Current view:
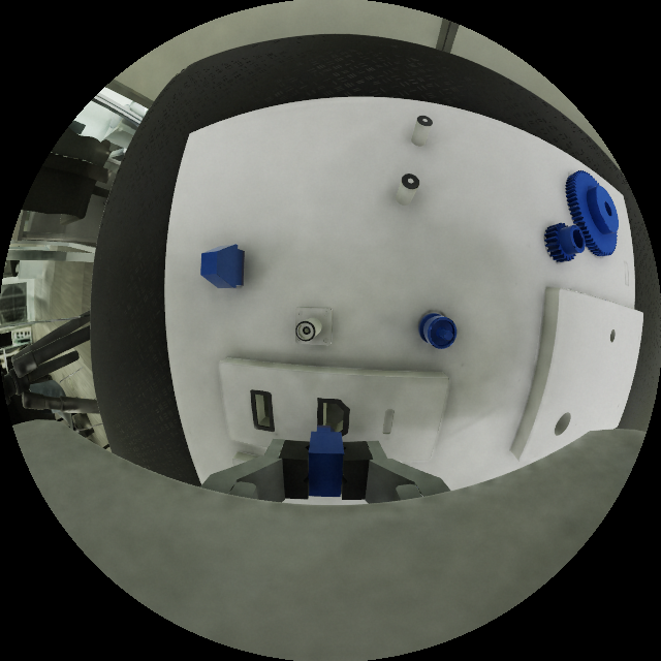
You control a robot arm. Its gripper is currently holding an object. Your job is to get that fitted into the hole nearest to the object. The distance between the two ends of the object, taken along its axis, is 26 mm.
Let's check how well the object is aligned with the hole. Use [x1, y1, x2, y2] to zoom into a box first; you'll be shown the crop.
[280, 370, 400, 490]
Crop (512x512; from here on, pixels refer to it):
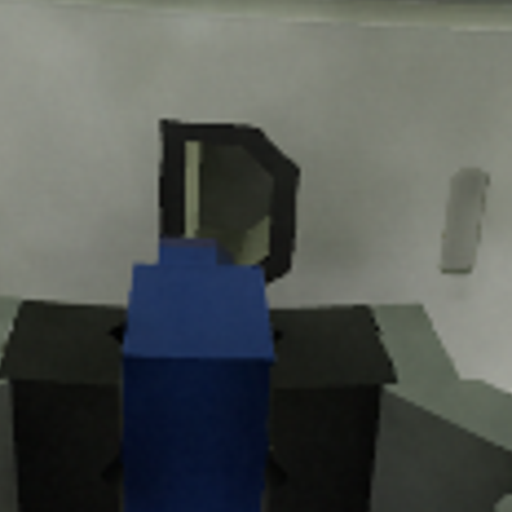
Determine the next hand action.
Tilt the object's rear end 8 deg left and 7 deg away from the camera, pivoting on its leading end. Move the object 0.9 mm right and 4.7 mm toward the camera. Then guide it straight in.
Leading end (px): x=194, y=305
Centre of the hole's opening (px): x=226, y=215
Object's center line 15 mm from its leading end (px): x=194, y=384
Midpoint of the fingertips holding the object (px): x=194, y=364
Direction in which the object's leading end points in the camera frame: [-0.02, -0.05, 1.00]
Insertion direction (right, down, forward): [0.14, -0.15, 0.98]
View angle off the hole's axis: 32 deg
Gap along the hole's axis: 12.1 mm
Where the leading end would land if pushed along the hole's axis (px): x=211, y=245
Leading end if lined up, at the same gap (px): x=211, y=273
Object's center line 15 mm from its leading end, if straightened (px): x=169, y=395
